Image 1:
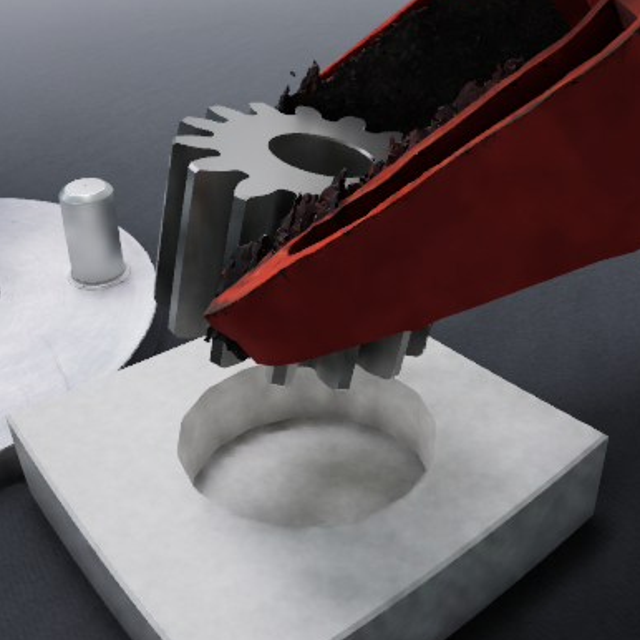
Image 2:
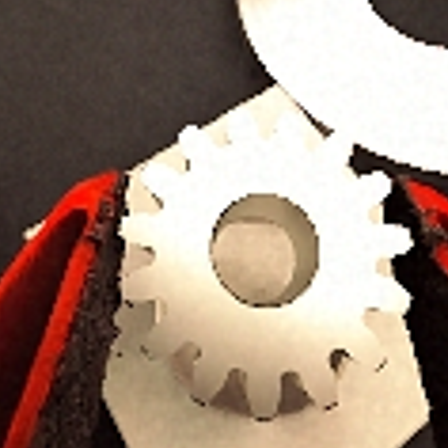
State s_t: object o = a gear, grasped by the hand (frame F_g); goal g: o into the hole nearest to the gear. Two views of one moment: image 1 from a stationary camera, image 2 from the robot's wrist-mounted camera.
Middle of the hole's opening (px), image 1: [306, 432]
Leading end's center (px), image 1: [292, 306]
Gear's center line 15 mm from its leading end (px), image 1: [309, 219]
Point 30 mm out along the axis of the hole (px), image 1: [295, 286]
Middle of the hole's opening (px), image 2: [257, 298]
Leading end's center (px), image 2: [253, 258]
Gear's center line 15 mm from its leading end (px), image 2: [259, 253]
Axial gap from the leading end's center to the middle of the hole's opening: 27.9 mm
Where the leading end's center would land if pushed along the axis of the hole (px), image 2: [246, 294]
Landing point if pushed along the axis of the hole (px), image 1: [302, 442]
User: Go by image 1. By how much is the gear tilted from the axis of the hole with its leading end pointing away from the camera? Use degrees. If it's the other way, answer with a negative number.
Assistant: -0.5
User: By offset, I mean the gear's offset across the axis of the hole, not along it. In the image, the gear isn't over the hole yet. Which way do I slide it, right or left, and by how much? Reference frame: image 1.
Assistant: Right, 0.8 mm
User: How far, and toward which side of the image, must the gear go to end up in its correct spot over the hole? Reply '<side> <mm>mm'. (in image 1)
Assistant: right 0.8mm
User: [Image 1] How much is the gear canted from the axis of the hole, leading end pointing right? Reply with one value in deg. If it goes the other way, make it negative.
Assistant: -12.7
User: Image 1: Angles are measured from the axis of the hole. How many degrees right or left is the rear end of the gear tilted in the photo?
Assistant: 12.7° right.
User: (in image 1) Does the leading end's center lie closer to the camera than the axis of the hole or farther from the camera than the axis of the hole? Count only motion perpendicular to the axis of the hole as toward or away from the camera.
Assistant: Closer
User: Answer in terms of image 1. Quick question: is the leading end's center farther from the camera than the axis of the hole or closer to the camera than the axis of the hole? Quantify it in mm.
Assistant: 2.4 mm closer
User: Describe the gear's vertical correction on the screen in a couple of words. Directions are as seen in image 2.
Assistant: Move it down
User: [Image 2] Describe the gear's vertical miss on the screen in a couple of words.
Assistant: Too far up
